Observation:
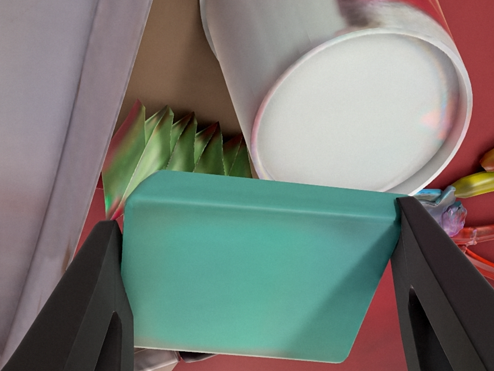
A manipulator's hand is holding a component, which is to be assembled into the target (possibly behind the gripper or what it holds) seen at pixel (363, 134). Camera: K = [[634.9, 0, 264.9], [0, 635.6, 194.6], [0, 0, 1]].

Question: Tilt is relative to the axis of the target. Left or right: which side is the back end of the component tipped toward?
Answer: Left
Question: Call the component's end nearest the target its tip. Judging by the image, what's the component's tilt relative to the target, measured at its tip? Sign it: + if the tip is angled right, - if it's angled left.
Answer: 6°
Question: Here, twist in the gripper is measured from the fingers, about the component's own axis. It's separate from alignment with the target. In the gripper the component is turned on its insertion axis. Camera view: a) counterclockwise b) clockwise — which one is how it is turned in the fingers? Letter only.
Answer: b
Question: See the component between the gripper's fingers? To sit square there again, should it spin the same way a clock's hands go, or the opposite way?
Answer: It should spin the opposite way to a clock's hands, by 13°.
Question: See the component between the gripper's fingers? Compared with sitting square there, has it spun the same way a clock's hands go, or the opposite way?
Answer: It has spun the same way as a clock's hands, by 13°.
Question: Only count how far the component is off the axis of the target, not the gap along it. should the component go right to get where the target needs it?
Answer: yes
